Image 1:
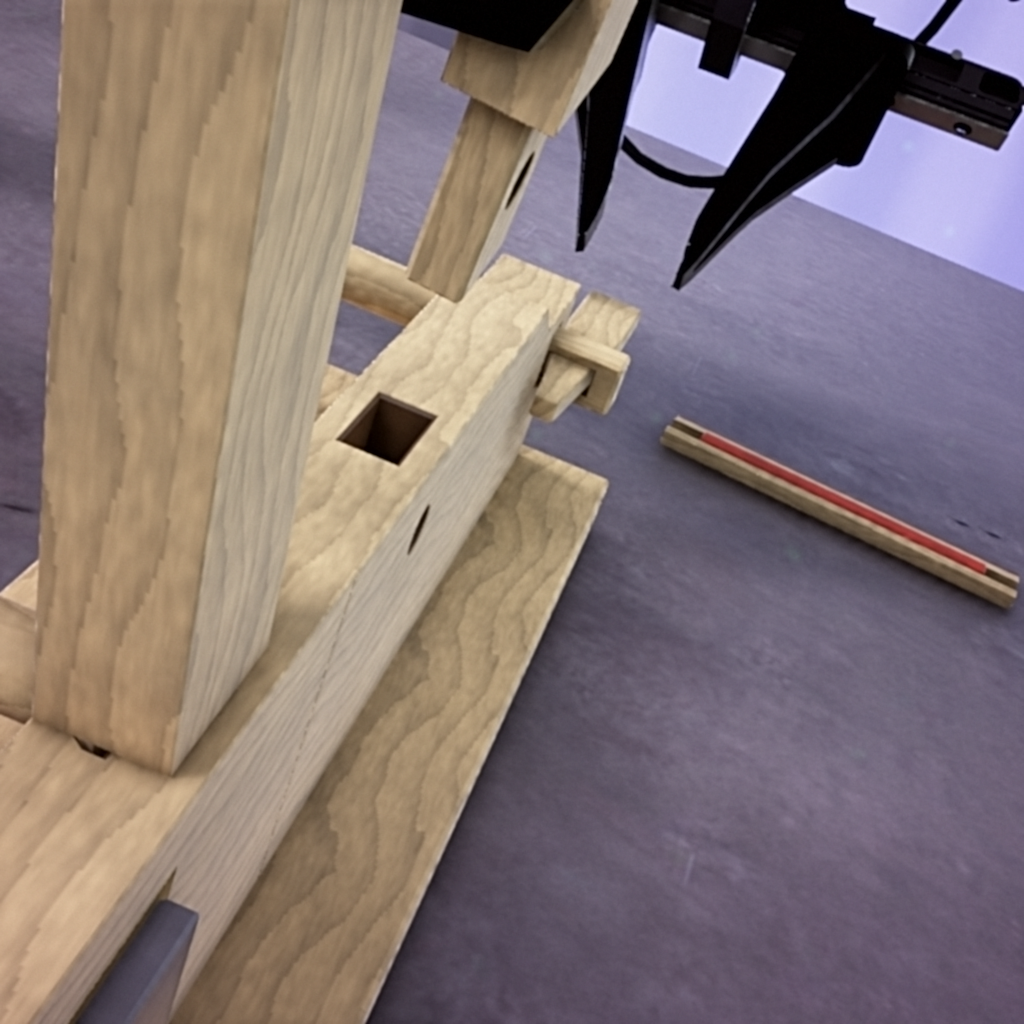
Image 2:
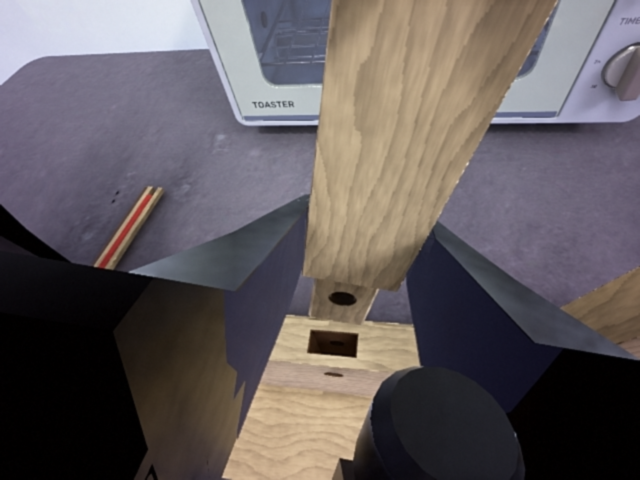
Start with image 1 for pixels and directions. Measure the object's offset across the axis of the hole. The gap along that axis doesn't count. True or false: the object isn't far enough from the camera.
True
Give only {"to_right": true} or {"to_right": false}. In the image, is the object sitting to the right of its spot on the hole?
{"to_right": true}
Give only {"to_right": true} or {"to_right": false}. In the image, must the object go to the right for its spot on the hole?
{"to_right": false}
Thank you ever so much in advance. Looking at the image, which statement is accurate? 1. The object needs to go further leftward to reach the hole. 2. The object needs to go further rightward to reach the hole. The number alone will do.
1
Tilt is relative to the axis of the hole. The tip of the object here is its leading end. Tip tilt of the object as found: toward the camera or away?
As found, the tip is tilted 13.3° away from the camera.
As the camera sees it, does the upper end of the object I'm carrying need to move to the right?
No
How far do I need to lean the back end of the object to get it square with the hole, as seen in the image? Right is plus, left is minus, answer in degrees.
-3.1°
